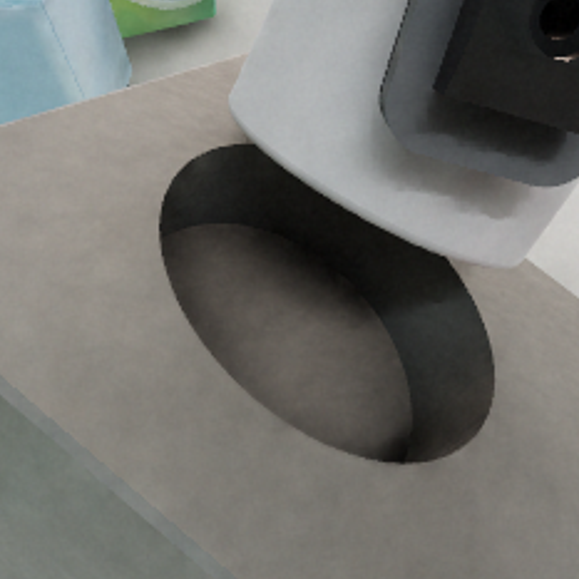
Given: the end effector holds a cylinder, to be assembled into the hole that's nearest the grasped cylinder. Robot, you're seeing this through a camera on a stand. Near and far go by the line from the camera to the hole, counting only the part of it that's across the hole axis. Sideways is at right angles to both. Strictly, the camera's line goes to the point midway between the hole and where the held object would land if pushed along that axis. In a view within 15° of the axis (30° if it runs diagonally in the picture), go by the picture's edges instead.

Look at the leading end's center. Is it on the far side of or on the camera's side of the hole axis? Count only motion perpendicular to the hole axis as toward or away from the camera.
Far side
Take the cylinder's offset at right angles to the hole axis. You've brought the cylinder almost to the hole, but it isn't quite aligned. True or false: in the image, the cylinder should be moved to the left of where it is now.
False
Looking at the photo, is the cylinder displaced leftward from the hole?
Yes
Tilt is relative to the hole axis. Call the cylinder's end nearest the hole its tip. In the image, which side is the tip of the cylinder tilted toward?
Right
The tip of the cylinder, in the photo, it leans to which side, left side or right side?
right
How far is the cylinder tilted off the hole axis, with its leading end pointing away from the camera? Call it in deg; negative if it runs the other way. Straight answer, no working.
-13.1
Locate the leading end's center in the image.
(372, 174)
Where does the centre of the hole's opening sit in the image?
(342, 268)
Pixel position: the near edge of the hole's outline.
(250, 395)
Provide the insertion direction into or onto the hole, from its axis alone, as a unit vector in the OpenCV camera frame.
[-0.49, 0.69, 0.53]
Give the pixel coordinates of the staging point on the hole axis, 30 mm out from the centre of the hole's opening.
(468, 121)
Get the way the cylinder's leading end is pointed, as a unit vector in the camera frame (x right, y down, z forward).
[-0.45, 0.84, 0.30]
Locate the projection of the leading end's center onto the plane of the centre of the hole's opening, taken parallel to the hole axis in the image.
(341, 214)
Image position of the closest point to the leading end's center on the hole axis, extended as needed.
(377, 227)
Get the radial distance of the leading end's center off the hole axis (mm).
14.2
